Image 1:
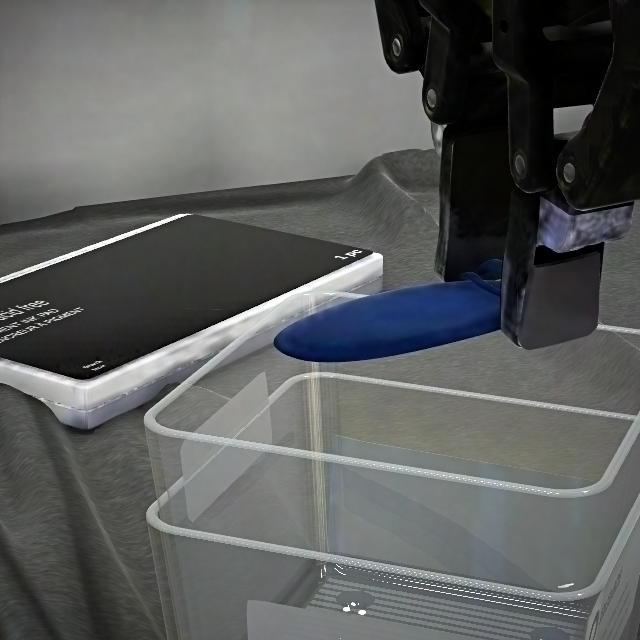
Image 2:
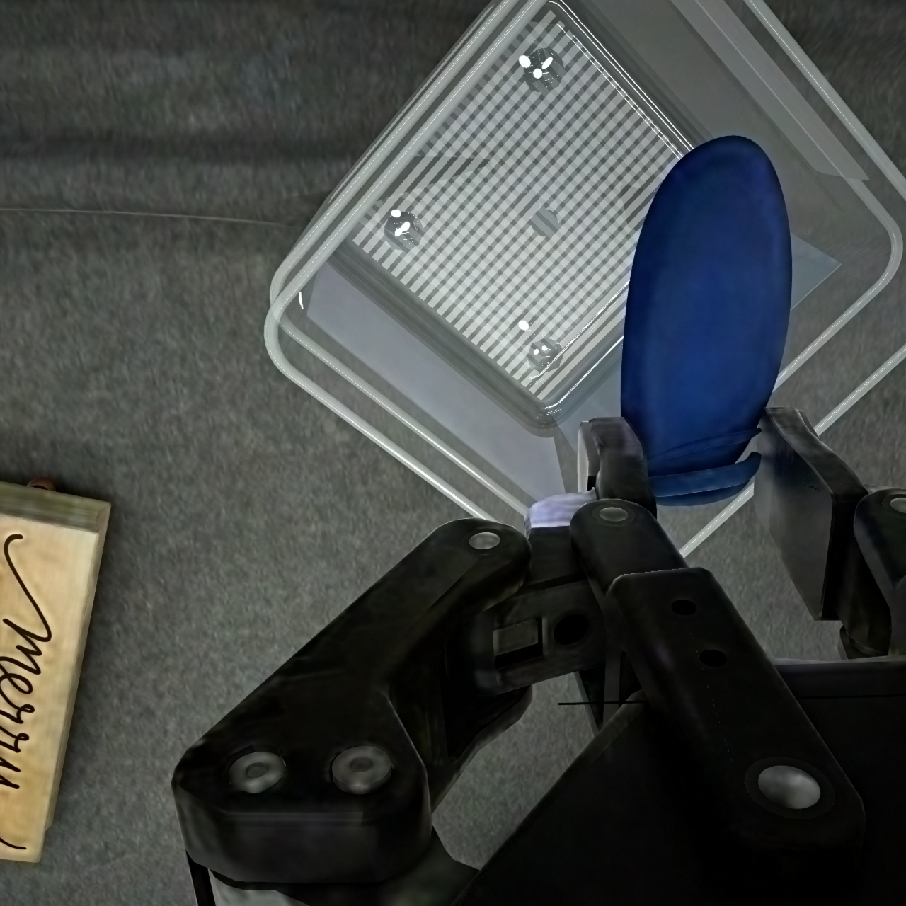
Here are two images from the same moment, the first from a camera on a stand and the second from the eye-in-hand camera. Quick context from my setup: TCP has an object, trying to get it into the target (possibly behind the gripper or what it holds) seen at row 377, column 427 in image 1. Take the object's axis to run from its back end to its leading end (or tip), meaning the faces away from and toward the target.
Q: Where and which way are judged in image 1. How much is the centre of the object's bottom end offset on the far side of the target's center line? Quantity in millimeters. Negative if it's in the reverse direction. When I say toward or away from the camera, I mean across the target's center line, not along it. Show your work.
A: Image 1: leading end at (412, 319), target at (427, 377)
Image 2: leading end at (704, 331), target at (629, 311)
Let g be the gap along the axis, d the offset away from image 1's camera, and s the offset to the right in image 1
s ≈ -3.8 mm
In image 1 it looks 13.0 mm out along the axis: 0.93 g + 0.36 d = 13.0
In image 2 it looks 11.7 mm out along the axis: 0.43 g + 0.85 d + 0.3 s = 11.7
Solving: g = 10.1 mm, d = 10.0 mm
Answer: 10.0
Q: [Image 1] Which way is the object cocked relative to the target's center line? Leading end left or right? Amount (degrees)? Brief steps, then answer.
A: Leading end at (412, 319)
10 mm back along its center line: (411, 280)
If it were straight, that would be at (413, 278)
The difference has a component of 2.2 px left
At about 4.44 px/mm, that's 2.2 / 4.44 = 0.5 mm
Its back end leans asin(0.5 / 10) = 3° that way, so its leading end points right
Answer: Right, 3 degrees
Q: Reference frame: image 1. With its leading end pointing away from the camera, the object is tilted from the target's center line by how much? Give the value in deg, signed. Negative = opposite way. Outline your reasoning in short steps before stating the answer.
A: If it were straight, the object would be seen about 71° from end-on
It's seen about 61° from end-on
Its back end leans 71 - 61 = 10° toward the camera, so its leading end points away from the camera
Answer: 10
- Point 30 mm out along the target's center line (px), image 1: (431, 249)
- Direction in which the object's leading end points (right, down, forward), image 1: [0.05, 0.87, 0.48]
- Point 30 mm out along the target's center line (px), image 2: (685, 371)
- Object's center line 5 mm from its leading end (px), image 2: (711, 338)
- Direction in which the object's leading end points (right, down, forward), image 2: [0.01, -0.34, 0.94]
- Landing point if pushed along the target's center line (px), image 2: (684, 314)
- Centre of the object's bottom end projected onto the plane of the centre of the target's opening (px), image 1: (411, 361)
